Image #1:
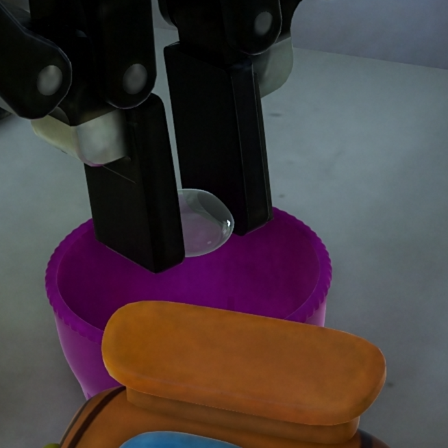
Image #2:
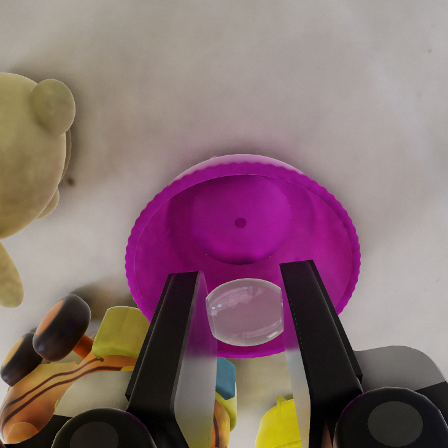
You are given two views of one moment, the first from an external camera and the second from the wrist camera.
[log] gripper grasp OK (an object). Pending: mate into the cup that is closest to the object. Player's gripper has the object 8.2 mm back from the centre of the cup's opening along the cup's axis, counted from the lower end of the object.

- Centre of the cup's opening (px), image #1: (187, 266)
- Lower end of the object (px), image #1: (186, 233)
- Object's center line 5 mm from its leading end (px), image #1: (186, 213)
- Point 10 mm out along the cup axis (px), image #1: (185, 225)
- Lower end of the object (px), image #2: (246, 305)
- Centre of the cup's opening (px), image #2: (244, 282)
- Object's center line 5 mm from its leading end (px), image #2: (247, 322)
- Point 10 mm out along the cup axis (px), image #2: (246, 309)
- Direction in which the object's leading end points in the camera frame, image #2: [-0.02, -0.48, 0.88]
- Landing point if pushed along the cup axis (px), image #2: (244, 283)
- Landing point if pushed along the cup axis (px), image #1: (188, 266)
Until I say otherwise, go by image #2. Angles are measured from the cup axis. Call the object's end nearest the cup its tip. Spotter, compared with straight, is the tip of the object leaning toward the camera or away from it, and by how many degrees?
Toward the camera, 5°
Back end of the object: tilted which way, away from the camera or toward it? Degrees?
Away from the camera, 5°
